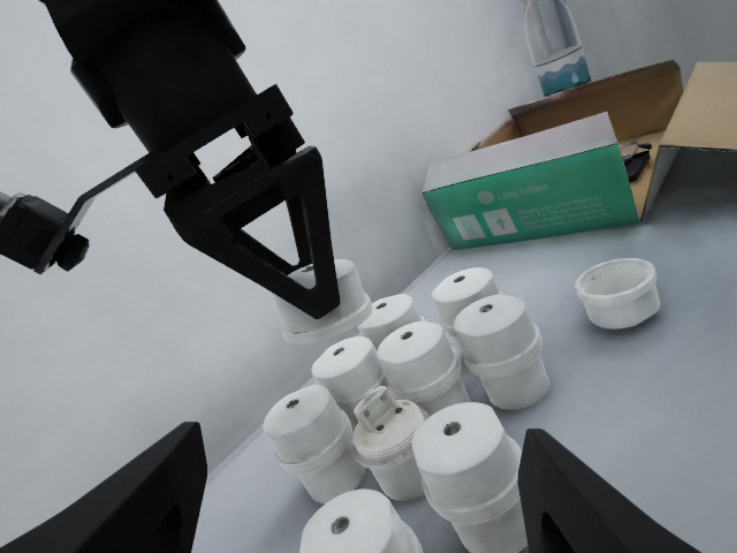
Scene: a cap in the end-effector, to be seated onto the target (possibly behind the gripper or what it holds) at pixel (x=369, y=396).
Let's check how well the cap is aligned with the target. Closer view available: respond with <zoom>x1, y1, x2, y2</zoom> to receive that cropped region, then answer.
<zoom>240, 230, 450, 440</zoom>
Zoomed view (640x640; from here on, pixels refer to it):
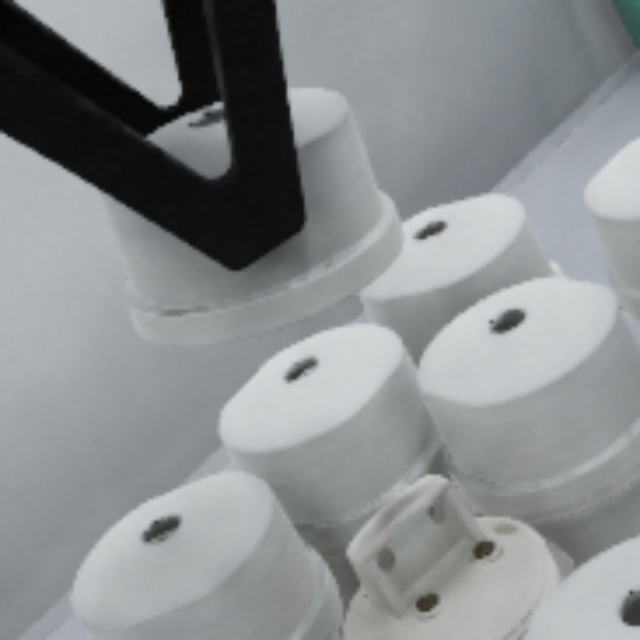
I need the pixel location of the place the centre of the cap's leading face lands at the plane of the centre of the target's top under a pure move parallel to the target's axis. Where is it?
x=390, y=503
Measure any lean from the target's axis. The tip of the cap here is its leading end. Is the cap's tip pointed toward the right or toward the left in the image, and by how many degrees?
Toward the left, 8°
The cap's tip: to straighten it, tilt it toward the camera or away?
Away, by 2°.
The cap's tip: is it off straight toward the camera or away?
Toward, by 2°.
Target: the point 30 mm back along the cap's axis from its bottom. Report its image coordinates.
x=216, y=123
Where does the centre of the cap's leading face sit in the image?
x=269, y=277
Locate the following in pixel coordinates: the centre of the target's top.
x=393, y=508
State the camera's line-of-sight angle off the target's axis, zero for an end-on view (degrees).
59°
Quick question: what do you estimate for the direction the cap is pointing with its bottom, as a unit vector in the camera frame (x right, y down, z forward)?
[0.29, 0.91, 0.29]
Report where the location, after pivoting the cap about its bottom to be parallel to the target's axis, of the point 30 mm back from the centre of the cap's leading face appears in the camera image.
x=193, y=135
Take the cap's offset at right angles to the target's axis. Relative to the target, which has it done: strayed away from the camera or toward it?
away
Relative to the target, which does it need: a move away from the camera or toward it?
toward
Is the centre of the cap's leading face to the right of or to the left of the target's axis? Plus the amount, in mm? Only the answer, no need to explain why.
left, 0.1 mm
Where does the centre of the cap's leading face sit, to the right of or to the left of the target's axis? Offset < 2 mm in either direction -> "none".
none
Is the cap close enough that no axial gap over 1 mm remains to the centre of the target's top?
no
